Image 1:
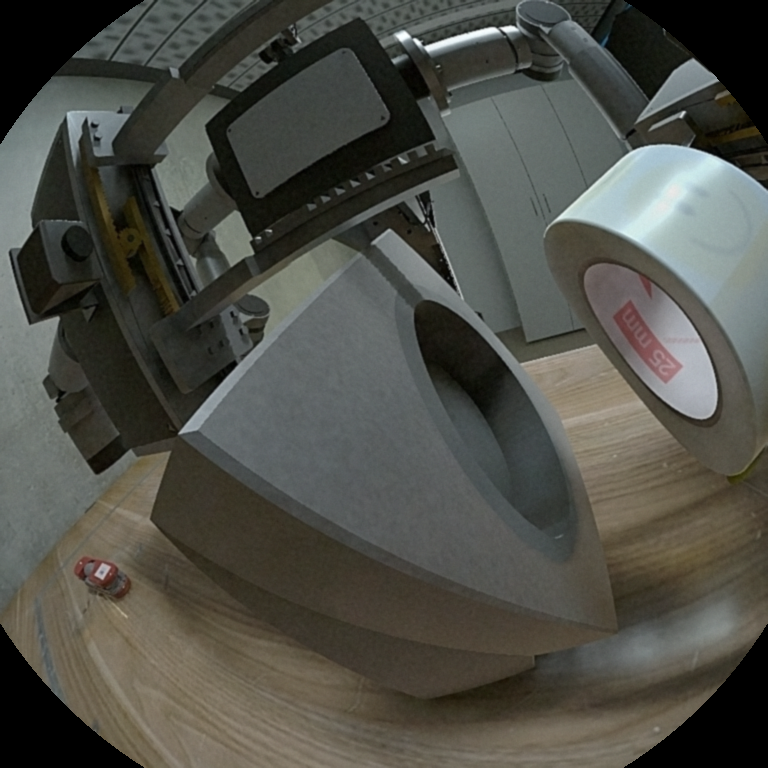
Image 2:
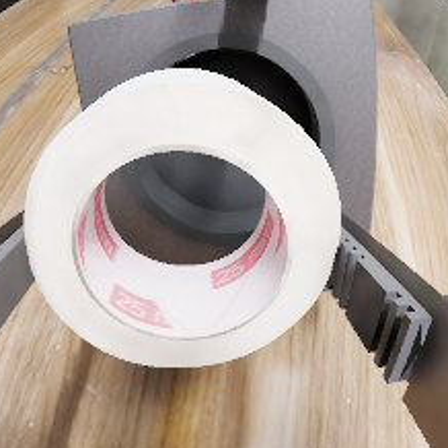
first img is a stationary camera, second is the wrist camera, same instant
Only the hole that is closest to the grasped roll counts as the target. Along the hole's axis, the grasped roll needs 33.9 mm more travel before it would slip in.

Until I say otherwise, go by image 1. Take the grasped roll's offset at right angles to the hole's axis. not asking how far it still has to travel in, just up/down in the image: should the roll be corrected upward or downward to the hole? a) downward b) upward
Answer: b
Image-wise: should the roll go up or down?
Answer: Up
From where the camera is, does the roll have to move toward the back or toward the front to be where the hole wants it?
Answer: back
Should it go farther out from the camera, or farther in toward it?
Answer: Farther out from the camera, 5 mm.
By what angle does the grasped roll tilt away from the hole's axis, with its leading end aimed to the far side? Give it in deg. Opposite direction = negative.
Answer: -8
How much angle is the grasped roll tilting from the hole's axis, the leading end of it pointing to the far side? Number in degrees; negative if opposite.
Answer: -8
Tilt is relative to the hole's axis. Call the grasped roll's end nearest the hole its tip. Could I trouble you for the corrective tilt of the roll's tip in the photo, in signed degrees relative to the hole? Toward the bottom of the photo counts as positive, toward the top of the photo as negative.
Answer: -6°
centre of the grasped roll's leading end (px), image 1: (642, 358)
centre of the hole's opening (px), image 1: (507, 407)
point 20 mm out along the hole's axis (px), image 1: (573, 362)
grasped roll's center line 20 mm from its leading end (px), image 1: (694, 302)
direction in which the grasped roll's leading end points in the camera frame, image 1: [-0.69, 0.63, 0.36]
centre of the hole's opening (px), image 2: (223, 147)
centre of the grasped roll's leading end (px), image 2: (179, 195)
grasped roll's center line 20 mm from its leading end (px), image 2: (178, 232)
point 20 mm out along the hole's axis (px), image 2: (218, 166)
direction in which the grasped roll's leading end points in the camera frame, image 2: [0.03, -0.40, 0.92]
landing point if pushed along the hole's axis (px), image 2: (197, 157)
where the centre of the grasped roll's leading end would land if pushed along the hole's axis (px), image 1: (519, 440)
